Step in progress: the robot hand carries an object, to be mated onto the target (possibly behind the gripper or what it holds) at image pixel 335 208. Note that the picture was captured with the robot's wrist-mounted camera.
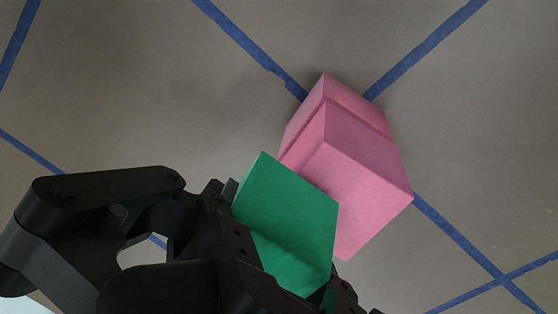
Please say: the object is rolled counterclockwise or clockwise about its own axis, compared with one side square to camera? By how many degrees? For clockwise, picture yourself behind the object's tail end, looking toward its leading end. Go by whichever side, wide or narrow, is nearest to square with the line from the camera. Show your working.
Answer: Across its leading end, its midline runs from (238, 180) to (311, 229)
Square to the camera, that would run from (234, 190) to (317, 221)
So it's rolled about 17° clockwise
Answer: 17° clockwise
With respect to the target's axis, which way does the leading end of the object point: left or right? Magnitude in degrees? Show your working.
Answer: Leading end at (275, 205)
30 mm back along its center line: (260, 245)
If it were straight, that would be at (266, 245)
The difference has a component of 5.6 px left
At about 2.14 px/mm, that's 5.6 / 2.14 = 2.6 mm
Its tail end leans asin(2.6 / 30) = 5° that way, so its leading end points right
Answer: 5° right
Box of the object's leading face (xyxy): [218, 149, 340, 253]
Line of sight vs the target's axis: 38°
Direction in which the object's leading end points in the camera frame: [0.22, -0.50, 0.84]
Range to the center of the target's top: 19.4 cm
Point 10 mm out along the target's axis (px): (336, 220)
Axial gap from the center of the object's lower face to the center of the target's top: 5.4 mm
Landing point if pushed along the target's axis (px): (277, 199)
